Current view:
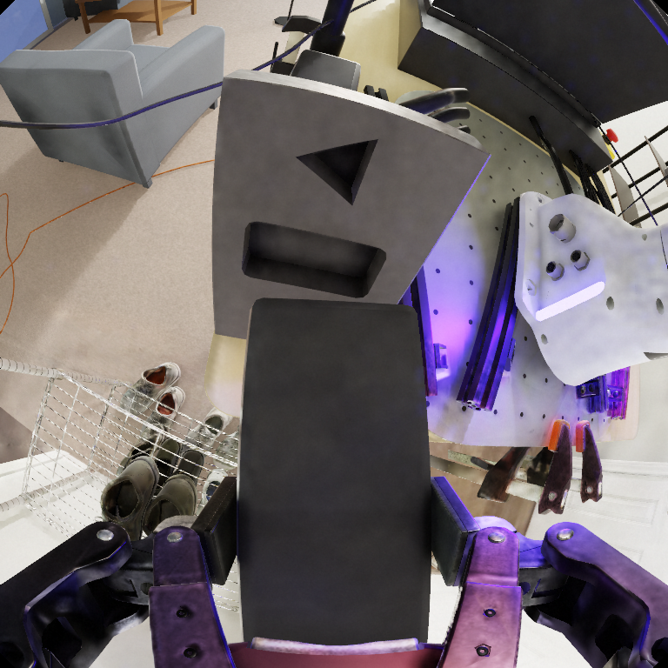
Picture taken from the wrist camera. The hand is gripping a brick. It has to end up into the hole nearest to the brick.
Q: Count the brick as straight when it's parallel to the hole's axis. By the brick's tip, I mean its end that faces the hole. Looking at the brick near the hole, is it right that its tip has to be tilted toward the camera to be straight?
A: No
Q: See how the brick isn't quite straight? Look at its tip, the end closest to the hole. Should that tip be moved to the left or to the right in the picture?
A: Right
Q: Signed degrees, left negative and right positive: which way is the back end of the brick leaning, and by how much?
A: +2°
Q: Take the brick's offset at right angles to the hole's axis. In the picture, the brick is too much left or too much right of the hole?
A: Too much right
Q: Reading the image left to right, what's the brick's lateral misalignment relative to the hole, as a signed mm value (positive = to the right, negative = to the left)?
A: +11 mm
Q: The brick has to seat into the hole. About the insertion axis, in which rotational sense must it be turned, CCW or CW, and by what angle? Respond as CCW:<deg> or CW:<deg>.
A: CW:9
